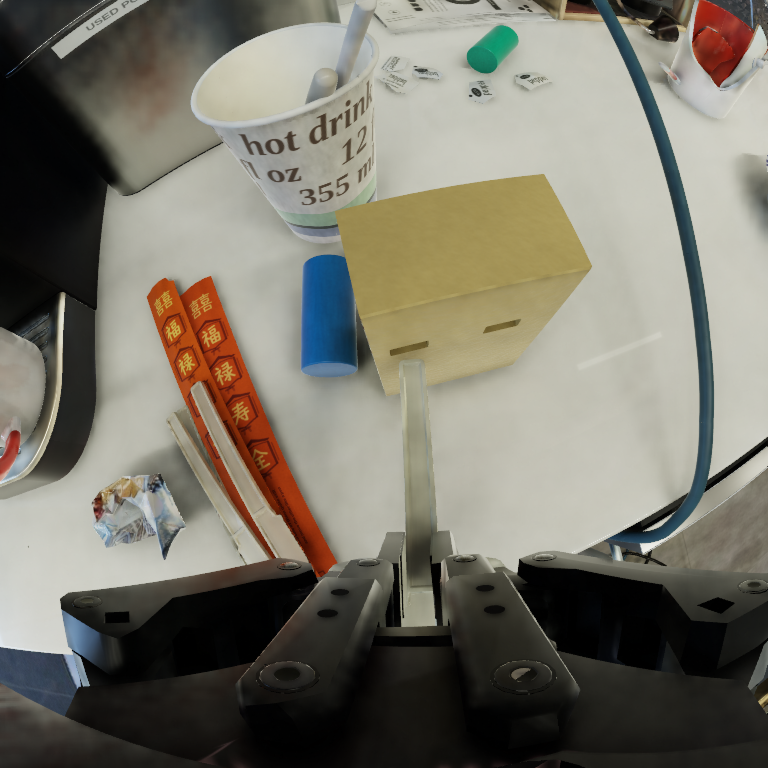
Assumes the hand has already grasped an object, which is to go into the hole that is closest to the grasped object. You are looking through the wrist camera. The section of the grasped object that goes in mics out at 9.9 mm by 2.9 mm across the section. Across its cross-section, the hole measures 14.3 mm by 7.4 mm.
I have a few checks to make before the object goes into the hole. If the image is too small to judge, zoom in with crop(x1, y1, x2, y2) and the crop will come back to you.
crop(350, 330, 480, 460)
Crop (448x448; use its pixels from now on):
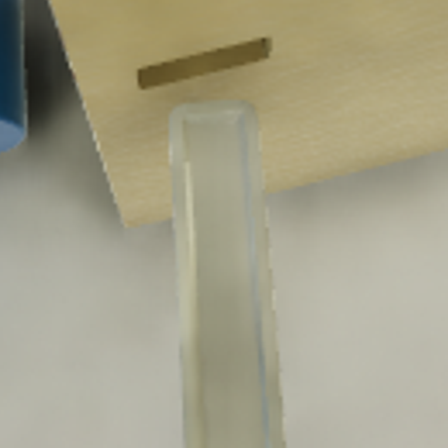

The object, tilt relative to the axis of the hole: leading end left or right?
Right

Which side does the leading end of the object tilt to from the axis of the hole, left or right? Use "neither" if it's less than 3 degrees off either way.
Right

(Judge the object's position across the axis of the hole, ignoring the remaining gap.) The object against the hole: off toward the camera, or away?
away

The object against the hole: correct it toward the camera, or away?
toward the camera

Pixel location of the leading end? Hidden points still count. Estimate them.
[212, 104]

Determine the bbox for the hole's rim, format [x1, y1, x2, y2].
[135, 35, 272, 90]

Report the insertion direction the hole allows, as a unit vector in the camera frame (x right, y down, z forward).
[-0.23, -0.94, 0.24]

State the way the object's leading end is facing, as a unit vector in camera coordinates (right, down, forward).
[-0.05, -0.97, 0.23]

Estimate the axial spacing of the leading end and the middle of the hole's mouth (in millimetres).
3.1 mm

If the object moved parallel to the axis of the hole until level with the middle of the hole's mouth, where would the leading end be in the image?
[205, 77]
